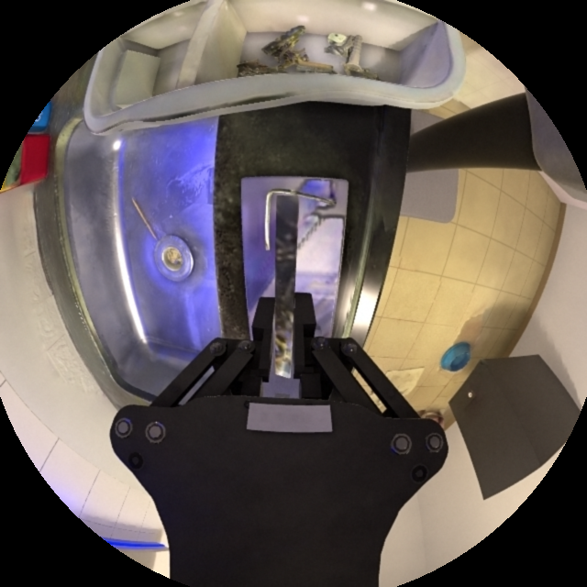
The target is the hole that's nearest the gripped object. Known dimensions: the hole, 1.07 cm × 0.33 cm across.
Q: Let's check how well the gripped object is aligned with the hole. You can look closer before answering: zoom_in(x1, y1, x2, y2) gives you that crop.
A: zoom_in(250, 310, 370, 430)
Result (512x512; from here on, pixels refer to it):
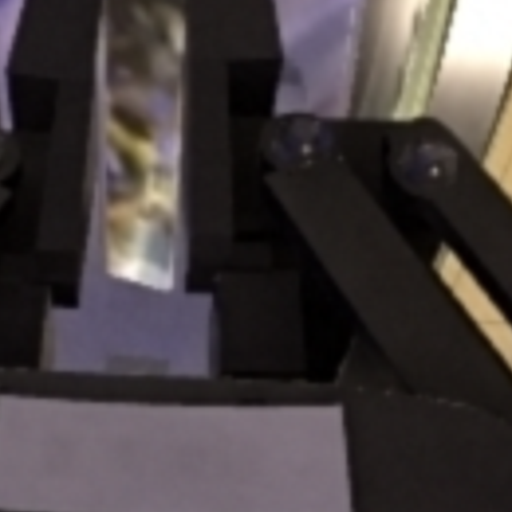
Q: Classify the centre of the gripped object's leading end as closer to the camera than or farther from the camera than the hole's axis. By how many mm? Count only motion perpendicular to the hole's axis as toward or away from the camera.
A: 6.1 mm closer
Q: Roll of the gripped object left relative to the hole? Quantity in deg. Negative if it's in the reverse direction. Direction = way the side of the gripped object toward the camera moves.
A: 14
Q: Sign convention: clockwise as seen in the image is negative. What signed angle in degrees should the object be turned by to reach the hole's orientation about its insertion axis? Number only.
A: 14
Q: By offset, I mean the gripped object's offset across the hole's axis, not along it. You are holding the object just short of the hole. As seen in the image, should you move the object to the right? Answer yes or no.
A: No
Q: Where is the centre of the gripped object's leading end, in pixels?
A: (139, 279)
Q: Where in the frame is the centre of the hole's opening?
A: (135, 364)
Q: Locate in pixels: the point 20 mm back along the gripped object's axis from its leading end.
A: (141, 171)
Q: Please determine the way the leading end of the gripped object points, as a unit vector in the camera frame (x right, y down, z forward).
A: [-0.04, 0.89, 0.46]
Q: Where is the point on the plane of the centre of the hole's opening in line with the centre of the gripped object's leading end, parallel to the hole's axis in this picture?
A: (145, 394)
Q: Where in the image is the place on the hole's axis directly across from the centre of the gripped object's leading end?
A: (128, 247)
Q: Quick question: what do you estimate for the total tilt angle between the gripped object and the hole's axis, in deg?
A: 2
